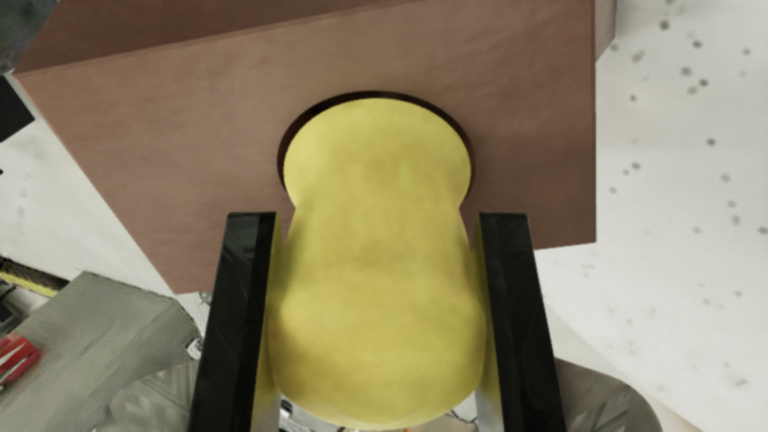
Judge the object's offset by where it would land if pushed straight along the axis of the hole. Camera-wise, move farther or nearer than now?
Farther

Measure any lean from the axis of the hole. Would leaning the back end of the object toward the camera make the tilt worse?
Yes

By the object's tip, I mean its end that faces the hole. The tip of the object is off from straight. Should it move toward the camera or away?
toward

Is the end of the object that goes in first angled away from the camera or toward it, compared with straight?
away

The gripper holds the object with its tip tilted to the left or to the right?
The tip is tilted to the left.

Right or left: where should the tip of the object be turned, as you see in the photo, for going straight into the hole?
right
